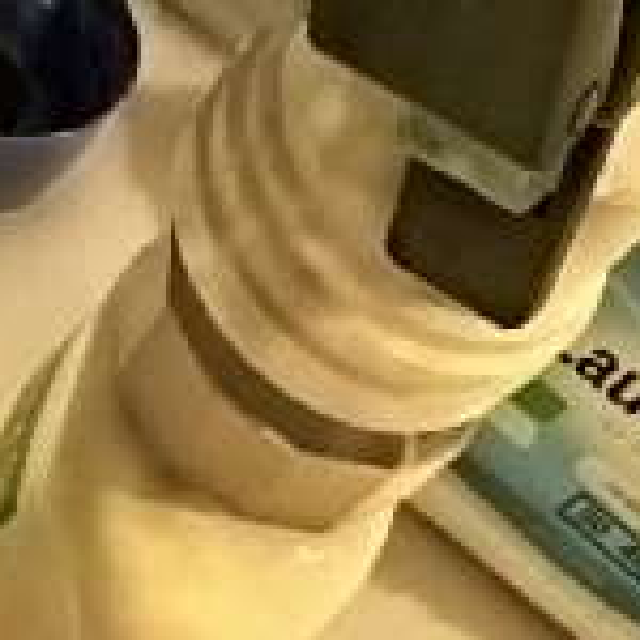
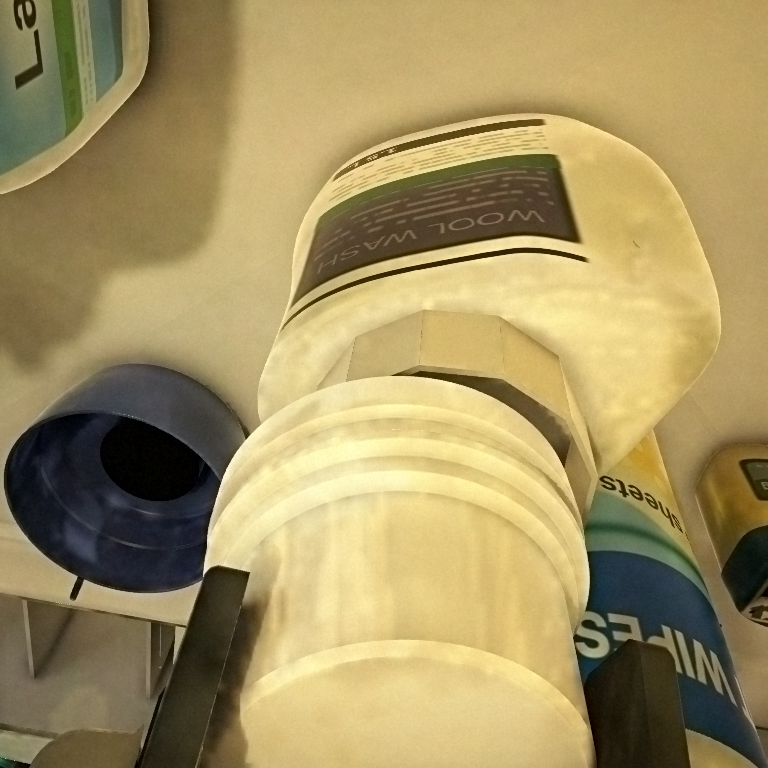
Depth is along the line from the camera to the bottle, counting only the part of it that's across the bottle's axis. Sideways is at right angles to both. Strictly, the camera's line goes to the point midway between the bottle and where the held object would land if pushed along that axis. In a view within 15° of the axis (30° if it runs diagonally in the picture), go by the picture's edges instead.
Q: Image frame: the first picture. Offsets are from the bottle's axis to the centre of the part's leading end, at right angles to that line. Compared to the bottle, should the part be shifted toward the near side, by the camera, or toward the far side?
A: Toward the near side, 10.0 mm.

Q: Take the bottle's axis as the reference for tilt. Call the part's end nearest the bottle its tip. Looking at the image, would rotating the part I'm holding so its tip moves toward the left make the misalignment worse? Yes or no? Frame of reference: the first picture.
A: Yes

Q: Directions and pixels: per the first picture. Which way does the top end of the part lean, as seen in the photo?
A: Right

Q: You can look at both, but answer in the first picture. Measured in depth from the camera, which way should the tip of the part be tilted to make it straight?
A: Toward the camera

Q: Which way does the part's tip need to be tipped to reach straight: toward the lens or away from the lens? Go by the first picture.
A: Toward the lens, by 4°.
